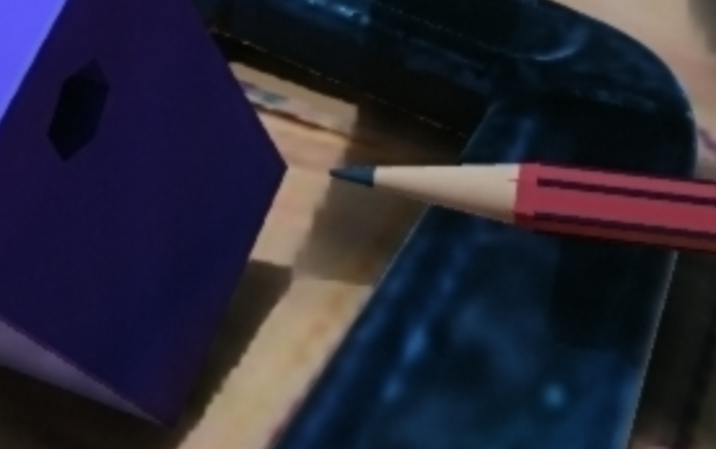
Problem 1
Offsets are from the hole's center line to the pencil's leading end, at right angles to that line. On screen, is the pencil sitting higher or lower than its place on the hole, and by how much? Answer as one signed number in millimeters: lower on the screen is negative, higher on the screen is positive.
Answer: +1.5 mm
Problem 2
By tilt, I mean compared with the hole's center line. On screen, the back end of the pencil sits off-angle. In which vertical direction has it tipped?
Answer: Up
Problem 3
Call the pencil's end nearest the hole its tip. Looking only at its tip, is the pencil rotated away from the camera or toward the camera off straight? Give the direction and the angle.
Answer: Toward the camera, 6°
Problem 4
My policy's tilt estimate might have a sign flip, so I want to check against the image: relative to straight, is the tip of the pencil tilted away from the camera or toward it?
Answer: The tip is tilted toward the camera.
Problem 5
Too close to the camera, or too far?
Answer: Too far.
